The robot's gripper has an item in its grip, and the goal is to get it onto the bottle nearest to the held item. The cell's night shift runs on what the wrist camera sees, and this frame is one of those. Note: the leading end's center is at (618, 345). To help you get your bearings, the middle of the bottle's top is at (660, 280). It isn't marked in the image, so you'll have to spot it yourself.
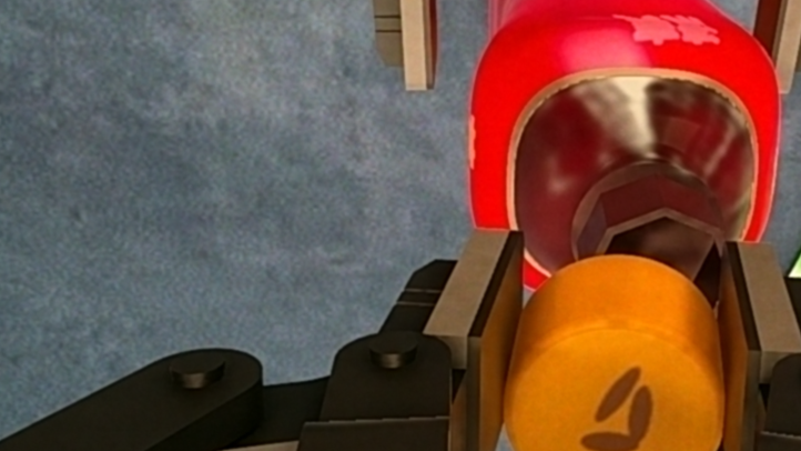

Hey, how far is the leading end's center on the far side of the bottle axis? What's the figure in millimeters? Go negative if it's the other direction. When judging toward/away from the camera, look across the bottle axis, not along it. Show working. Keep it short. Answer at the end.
Leading end at (618, 345), bottle at (660, 280)
Gap along the axis ≈ 12.9 mm
Pushed straight on, it lands at (610, 303)
Its miss has a component of 11.1 px to the far side
Scale that way ≈ 5.6 px/mm
Offset = 11.1 / 5.6 = 2.0 mm
Answer: 2.0
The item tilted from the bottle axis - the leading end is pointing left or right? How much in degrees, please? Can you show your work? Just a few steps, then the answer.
Leading end at (618, 345)
10 mm back along its center line: (616, 384)
If it were straight, that would be at (624, 383)
The difference has a component of 8.7 px left
At about 7.21 px/mm, that's 8.7 / 7.21 = 1.2 mm
Its tail end leans asin(1.2 / 10) = 7° that way, so its leading end points right
Answer: 7 deg right
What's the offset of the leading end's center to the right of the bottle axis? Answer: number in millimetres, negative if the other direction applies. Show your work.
Leading end at (618, 345), bottle at (660, 280)
Gap along the axis ≈ 12.9 mm
Pushed straight on, it lands at (610, 303)
Its miss has a component of 53.7 px left
Scale that way ≈ 6.3 px/mm
Offset = 53.7 / 6.3 = 8.5 mm
Answer: -8.5
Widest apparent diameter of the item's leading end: 205 px
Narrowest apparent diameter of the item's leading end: 177 px
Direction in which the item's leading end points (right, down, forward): [-0.01, -0.34, 0.94]
